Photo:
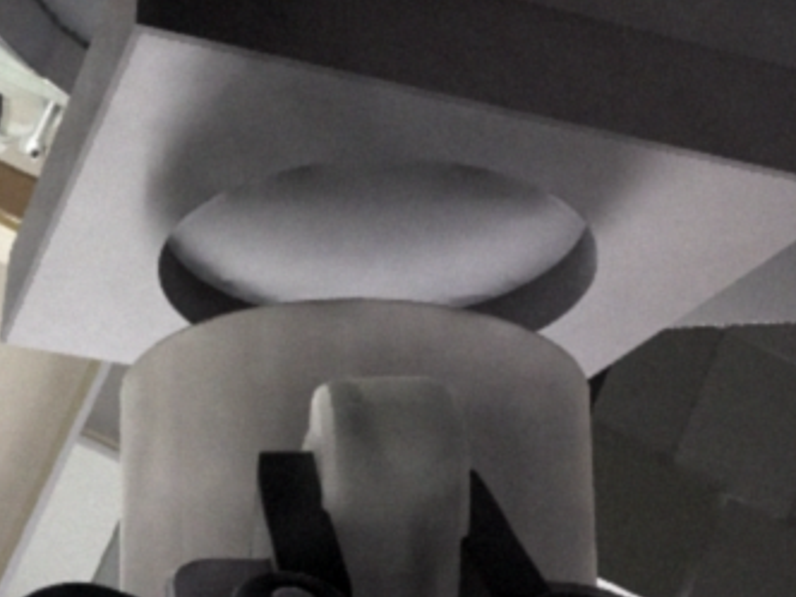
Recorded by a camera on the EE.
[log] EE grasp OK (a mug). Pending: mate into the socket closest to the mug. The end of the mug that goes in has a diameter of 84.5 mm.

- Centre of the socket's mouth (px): (372, 278)
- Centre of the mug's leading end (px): (348, 398)
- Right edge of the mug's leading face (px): (587, 396)
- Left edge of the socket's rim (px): (158, 284)
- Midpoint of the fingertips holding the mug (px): (358, 530)
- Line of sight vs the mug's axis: 68 degrees
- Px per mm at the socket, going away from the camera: 2.3
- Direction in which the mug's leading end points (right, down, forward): [0.05, -0.89, 0.45]
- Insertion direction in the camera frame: [0.05, -0.88, 0.46]
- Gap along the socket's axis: 32.1 mm
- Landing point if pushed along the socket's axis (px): (345, 247)
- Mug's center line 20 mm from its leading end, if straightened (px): (350, 502)

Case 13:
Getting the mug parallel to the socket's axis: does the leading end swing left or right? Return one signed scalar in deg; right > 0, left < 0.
0

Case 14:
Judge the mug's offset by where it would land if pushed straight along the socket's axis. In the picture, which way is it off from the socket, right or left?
left

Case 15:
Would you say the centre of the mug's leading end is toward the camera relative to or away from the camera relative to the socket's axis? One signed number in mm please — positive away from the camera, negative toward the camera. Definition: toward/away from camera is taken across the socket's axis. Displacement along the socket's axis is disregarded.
-13.2

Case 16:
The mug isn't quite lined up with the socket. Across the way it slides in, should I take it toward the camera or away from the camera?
away
